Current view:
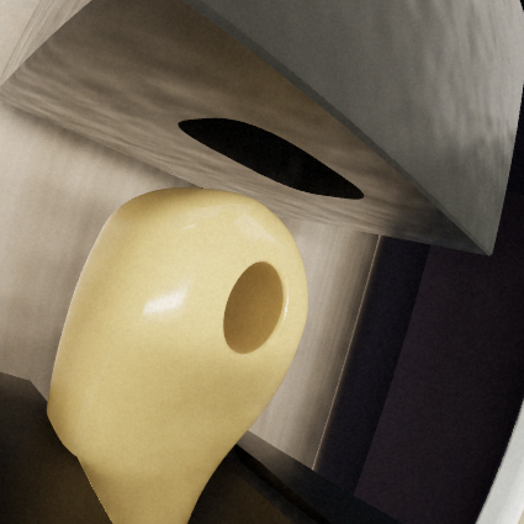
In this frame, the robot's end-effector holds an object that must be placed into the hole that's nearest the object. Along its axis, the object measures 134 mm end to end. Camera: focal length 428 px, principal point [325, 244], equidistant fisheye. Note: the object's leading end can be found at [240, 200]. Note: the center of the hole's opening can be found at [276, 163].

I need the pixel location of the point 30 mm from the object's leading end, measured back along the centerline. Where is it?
[150, 444]
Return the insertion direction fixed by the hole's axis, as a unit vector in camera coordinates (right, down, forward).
[0.28, -0.96, 0.09]
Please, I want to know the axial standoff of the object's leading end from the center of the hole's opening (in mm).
7 mm
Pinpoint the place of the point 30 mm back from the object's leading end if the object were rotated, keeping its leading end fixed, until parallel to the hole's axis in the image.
[174, 437]
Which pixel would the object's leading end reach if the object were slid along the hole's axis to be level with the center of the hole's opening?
[259, 142]
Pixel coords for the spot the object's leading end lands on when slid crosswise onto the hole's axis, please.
[260, 214]
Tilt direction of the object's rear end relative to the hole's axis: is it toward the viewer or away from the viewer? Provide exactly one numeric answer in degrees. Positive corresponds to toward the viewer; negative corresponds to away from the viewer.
9
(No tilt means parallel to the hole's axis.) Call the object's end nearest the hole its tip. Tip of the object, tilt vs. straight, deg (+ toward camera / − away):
-9°
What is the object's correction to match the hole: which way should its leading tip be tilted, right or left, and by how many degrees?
Left, 5 degrees
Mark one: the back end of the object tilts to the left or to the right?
left
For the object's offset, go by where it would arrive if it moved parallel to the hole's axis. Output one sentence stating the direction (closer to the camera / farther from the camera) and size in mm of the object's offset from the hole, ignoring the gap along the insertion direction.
The object is 8 mm closer to the camera.
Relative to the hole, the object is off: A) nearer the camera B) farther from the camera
A
